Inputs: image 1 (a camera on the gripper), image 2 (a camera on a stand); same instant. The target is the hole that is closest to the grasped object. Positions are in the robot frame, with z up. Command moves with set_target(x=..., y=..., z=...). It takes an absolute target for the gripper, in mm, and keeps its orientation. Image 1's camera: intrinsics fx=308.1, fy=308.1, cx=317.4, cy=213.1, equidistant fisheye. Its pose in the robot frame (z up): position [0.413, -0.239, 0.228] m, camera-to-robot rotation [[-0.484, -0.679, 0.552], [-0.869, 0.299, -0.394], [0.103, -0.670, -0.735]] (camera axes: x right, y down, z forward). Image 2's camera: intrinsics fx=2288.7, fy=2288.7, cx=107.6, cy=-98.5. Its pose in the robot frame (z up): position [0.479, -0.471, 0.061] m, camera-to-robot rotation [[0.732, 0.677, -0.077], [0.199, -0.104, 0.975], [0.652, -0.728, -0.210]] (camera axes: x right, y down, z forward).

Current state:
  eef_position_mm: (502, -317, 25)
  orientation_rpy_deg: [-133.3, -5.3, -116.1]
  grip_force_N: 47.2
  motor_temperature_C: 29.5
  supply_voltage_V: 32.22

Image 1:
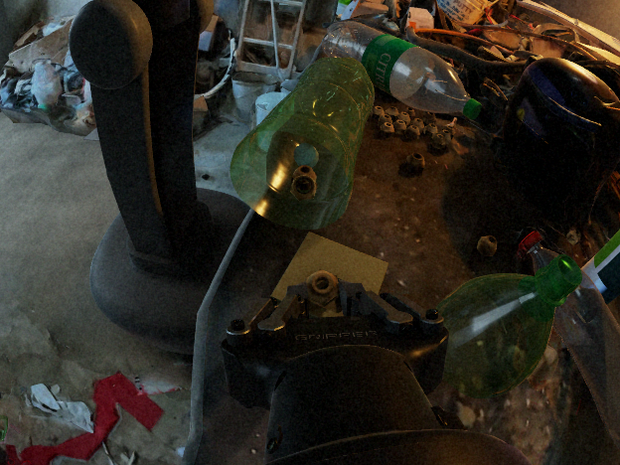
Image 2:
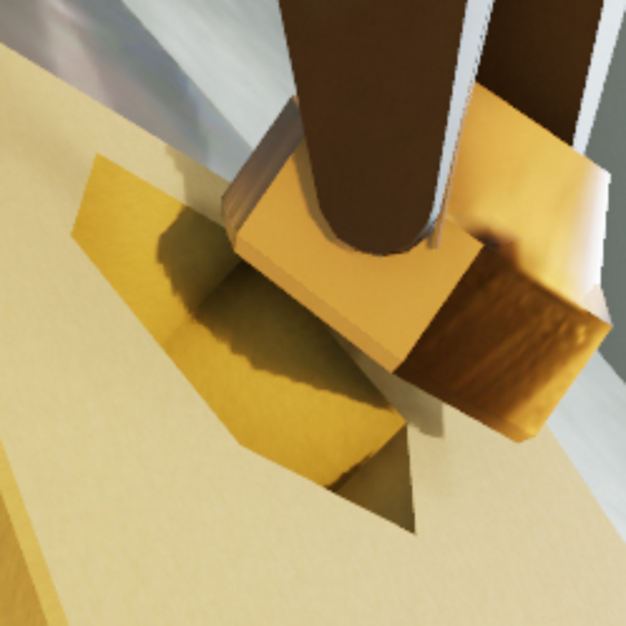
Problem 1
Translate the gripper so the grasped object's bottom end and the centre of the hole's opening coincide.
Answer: set_target(x=496, y=-326, z=22)
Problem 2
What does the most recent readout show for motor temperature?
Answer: 29.5 C
